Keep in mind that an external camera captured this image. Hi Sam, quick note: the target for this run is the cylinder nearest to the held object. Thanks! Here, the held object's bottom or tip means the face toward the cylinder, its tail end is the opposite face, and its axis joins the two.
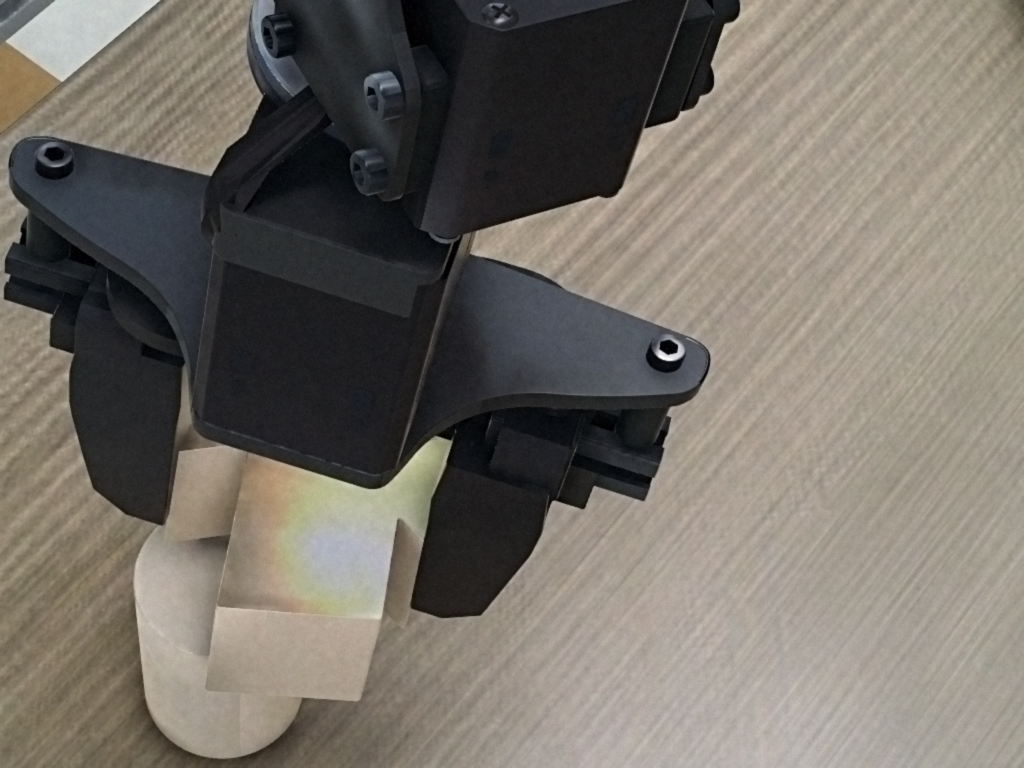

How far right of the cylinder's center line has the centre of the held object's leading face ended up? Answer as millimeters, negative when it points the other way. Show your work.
Bottom at (303, 536), cylinder at (221, 576)
Gap along the axis ≈ 3.8 mm
Pushed straight on, it lands at (302, 546)
Its miss has a component of 80.7 px right
Scale that way ≈ 5.96 px/mm
Offset = 80.7 / 5.96 = 13.5 mm
Answer: 13.5
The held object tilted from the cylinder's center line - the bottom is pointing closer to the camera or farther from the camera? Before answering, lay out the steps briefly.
Bottom at (303, 536)
20 mm back along its center line: (314, 476)
If it were straight, that would be at (305, 481)
The difference has a component of 4.7 px farther from the camera
At about 5.5 px/mm, that's 4.7 / 5.5 = 0.9 mm
Its tail end leans asin(0.9 / 20) = 3° that way, so its bottom points closer to the camera
Answer: closer
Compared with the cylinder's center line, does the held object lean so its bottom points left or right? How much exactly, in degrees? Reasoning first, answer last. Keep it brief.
Bottom at (303, 536)
20 mm back along its center line: (314, 476)
If it were straight, that would be at (305, 481)
The difference has a component of 9.0 px right
At about 6.24 px/mm, that's 9.0 / 6.24 = 1.4 mm
Its tail end leans asin(1.4 / 20) = 4° that way, so its bottom points left
Answer: left, 4 degrees
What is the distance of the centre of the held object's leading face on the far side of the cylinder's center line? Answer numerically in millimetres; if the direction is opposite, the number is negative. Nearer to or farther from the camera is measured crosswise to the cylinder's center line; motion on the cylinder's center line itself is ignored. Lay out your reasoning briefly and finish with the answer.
Bottom at (303, 536), cylinder at (221, 576)
Gap along the axis ≈ 3.8 mm
Pushed straight on, it lands at (302, 546)
Its miss has a component of 30.4 px farther from the camera
Scale that way ≈ 5.34 px/mm
Offset = 30.4 / 5.34 = 5.7 mm
Answer: 5.7
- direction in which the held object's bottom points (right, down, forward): [-0.17, 0.54, 0.82]
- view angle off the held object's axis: 29 degrees
